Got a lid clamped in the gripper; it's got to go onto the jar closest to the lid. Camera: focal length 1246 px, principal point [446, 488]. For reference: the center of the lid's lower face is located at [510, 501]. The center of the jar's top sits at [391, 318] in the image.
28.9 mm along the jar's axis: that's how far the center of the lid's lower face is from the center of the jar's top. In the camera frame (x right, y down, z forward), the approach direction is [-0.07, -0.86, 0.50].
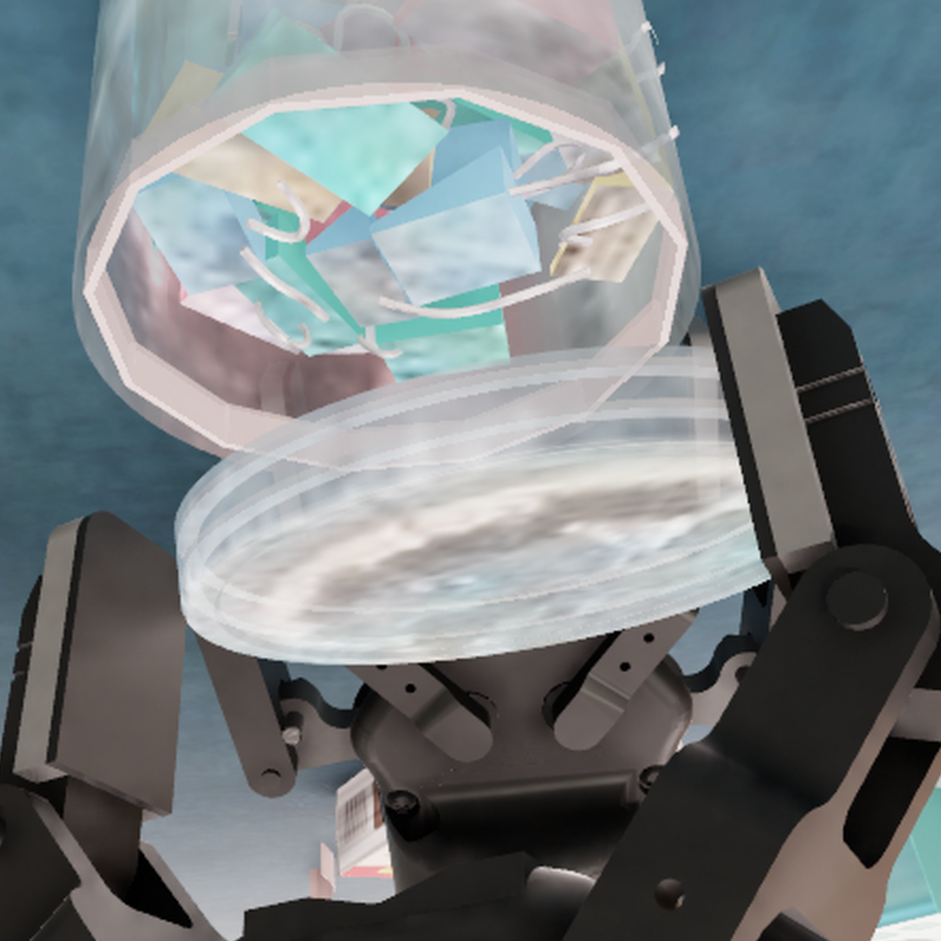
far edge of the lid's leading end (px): [504, 589]
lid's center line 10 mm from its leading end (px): [521, 562]
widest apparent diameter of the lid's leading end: 679 px
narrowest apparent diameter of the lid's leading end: 227 px
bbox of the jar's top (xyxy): [90, 90, 682, 471]
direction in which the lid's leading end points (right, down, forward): [-0.15, -0.93, 0.34]
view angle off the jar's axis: 52°
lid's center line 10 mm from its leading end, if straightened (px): [517, 559]
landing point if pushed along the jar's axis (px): [492, 350]

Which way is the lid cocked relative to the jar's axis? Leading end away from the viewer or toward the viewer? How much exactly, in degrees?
toward, 10°

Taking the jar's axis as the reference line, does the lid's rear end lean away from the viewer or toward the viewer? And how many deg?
away, 10°

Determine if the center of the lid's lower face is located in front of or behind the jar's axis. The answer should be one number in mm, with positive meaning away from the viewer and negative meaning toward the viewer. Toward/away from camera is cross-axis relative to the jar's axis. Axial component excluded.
11

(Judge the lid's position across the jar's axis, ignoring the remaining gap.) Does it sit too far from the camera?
Yes.

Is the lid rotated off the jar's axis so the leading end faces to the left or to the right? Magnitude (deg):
left, 4°
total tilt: 11°
